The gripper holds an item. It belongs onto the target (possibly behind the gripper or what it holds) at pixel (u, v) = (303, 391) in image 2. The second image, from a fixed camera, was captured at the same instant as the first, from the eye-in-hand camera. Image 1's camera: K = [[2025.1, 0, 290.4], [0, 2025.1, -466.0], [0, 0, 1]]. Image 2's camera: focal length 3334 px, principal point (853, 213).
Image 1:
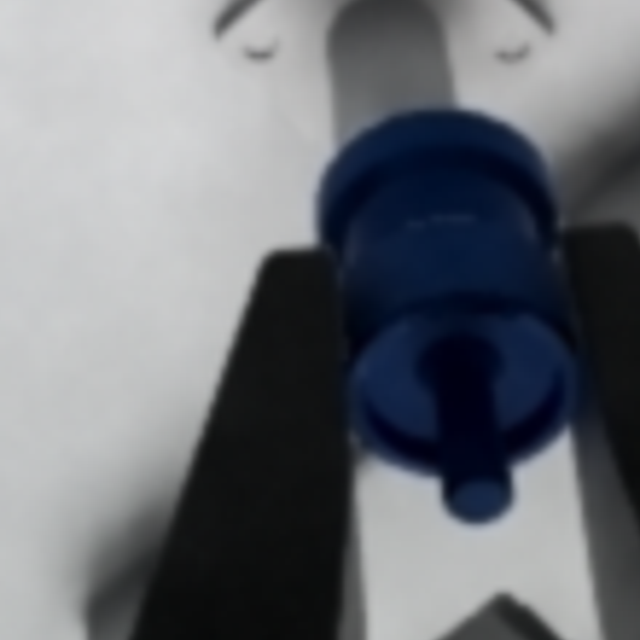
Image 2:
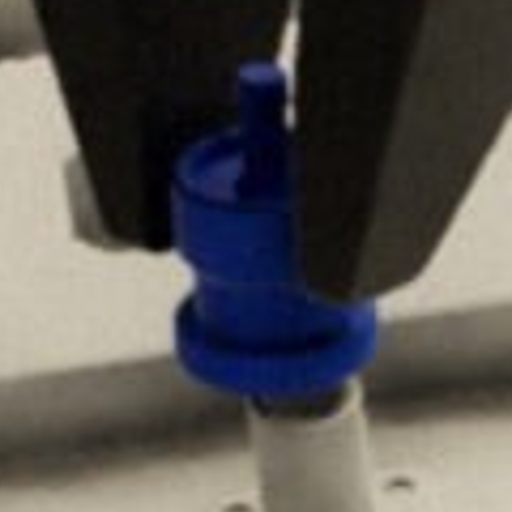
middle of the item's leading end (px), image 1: (434, 200)
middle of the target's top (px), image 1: (402, 170)
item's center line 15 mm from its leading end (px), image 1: (463, 393)
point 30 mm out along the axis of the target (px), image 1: (450, 533)
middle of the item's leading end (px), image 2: (277, 348)
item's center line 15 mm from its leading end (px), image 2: (266, 164)
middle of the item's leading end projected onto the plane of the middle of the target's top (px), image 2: (283, 386)
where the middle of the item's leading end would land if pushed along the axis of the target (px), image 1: (429, 167)
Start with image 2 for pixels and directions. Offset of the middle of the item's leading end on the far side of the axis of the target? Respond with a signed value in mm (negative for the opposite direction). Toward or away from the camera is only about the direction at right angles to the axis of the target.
1.0
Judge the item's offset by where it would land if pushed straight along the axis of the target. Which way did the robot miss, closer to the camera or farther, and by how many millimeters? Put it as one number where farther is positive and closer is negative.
+1.0 mm
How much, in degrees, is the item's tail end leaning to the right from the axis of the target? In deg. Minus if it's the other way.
4
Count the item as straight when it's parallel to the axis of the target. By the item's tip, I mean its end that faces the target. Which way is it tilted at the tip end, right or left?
left
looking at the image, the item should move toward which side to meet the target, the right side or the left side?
the right side
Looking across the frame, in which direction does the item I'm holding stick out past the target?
To the left.
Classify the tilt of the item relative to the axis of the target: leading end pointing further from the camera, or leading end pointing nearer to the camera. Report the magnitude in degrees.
6° nearer
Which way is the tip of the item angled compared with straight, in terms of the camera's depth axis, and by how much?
Toward the camera, 6°
